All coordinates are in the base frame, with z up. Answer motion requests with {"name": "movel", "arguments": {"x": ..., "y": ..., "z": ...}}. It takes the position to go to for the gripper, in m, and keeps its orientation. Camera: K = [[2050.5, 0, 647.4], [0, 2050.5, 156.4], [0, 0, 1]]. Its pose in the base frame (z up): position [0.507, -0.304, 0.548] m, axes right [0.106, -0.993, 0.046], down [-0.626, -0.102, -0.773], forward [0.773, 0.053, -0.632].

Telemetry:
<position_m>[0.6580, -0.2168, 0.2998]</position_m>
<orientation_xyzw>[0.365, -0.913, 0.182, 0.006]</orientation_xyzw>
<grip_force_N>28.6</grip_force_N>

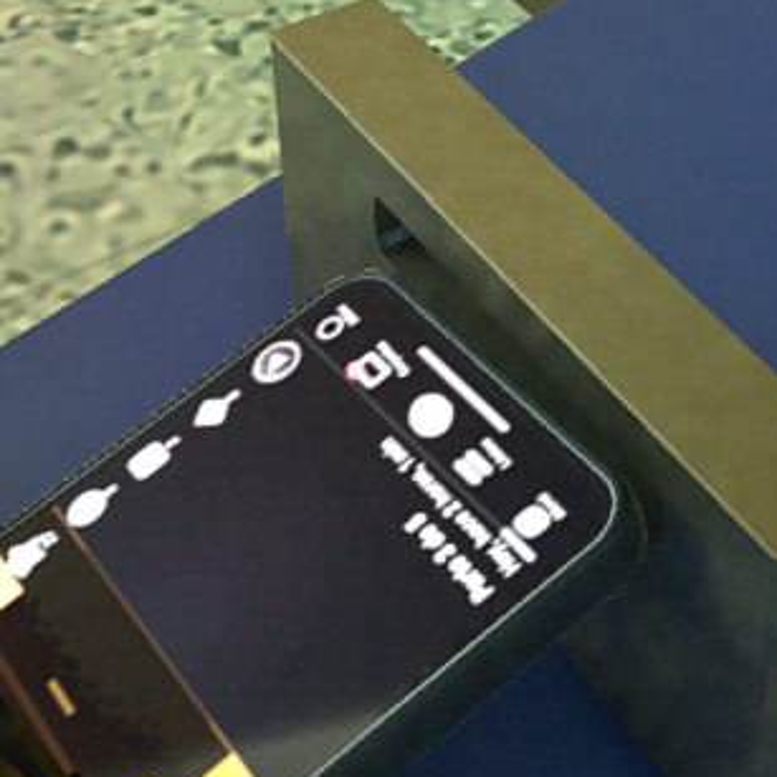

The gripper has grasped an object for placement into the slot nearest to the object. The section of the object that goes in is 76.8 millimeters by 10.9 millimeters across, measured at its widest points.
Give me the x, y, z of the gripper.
[0.6580, -0.2168, 0.2998]

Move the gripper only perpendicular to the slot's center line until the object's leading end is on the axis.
{"name": "movel", "arguments": {"x": 0.6618, "y": -0.2133, "z": 0.2990}}

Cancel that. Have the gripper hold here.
{"name": "movel", "arguments": {"x": 0.6580, "y": -0.2168, "z": 0.2998}}
